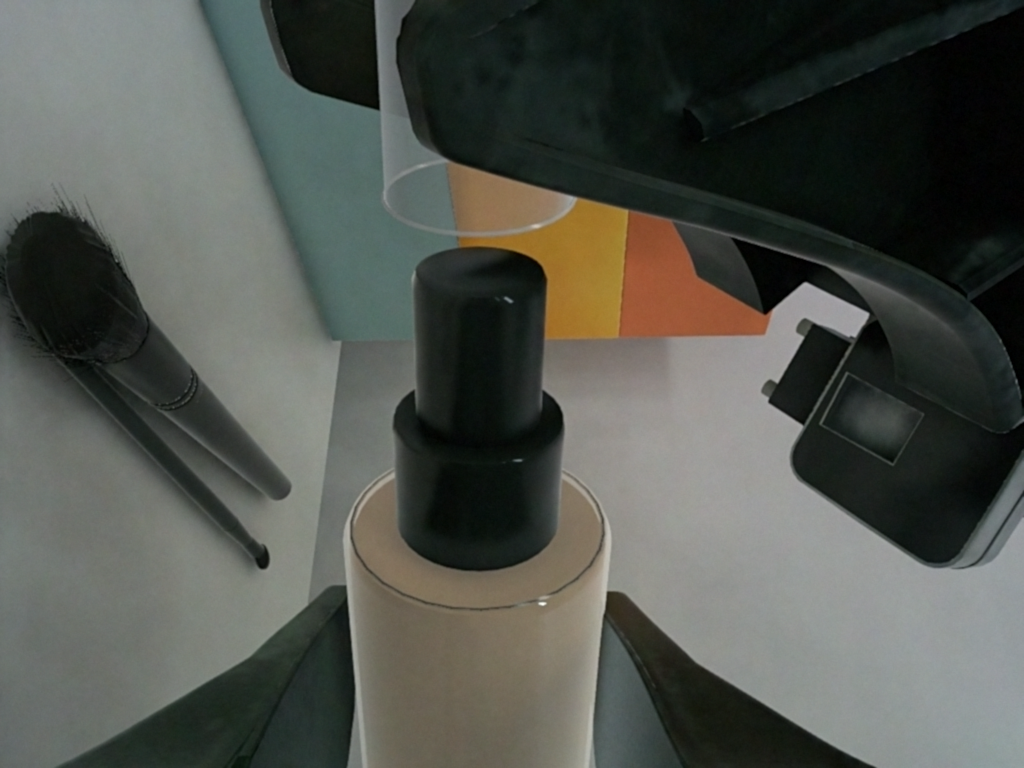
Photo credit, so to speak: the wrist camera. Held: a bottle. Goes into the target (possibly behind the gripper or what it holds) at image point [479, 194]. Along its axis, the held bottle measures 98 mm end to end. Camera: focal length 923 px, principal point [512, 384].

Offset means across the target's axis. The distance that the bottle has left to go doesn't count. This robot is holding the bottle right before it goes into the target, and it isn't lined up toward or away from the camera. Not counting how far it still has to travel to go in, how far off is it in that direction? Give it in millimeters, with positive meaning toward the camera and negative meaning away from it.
+2.9 mm
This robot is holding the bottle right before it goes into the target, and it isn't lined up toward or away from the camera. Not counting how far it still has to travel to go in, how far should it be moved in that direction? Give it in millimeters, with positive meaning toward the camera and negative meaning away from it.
-2.9 mm
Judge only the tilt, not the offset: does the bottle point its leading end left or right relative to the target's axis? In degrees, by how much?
1° right
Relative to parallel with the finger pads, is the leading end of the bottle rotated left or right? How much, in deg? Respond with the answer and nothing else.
0°
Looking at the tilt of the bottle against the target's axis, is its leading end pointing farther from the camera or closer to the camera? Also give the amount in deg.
5° farther
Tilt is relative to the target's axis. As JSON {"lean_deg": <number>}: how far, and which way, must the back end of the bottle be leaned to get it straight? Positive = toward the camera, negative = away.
{"lean_deg": -5}
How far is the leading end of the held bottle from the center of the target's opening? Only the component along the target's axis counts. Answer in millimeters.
7.9 mm
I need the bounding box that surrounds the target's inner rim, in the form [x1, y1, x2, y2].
[386, 161, 572, 234]
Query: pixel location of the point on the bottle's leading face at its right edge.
[548, 267]
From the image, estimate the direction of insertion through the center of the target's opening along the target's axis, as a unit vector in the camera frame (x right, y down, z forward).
[0.01, -0.82, -0.57]
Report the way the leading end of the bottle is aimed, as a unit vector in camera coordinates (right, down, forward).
[0.02, -0.86, -0.50]
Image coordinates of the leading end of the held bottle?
[480, 267]
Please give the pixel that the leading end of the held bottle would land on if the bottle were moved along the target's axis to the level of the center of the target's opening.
[479, 205]
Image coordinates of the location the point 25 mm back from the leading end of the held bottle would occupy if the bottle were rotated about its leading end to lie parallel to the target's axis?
[482, 433]
